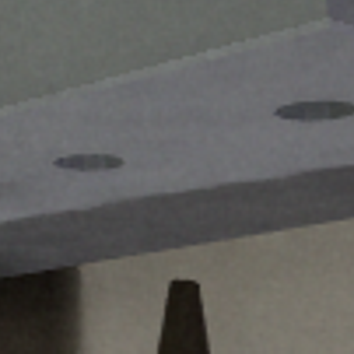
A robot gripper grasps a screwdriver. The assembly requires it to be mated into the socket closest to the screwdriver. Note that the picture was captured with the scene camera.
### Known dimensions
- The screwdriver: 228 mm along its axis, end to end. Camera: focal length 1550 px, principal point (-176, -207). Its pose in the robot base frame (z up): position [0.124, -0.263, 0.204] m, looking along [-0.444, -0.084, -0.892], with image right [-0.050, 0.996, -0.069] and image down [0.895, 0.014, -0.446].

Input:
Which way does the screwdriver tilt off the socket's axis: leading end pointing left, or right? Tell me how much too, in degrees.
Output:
6° right

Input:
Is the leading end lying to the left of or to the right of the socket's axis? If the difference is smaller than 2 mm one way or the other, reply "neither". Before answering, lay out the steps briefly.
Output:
Leading end at (184, 283), socket at (89, 162)
Gap along the axis ≈ 10.8 mm
Pushed straight in, it lands at (173, 156)
Its miss has a component of 83.7 px right
Scale that way ≈ 11.43 px/mm
Offset = 83.7 / 11.43 = 7.3 mm
Answer: Right

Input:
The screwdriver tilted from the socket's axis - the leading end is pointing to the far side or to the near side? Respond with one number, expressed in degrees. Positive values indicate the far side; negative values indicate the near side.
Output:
8

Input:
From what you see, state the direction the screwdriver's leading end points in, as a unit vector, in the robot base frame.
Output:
[-0.99, 0.08, -0.12]

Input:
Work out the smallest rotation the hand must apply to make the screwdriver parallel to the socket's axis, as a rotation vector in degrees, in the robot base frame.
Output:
[0, 7, 7]
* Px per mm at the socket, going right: 11.3
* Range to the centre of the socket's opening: 14.5 cm
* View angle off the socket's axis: 77°
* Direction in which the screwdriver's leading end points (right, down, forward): [0.13, -0.83, 0.54]
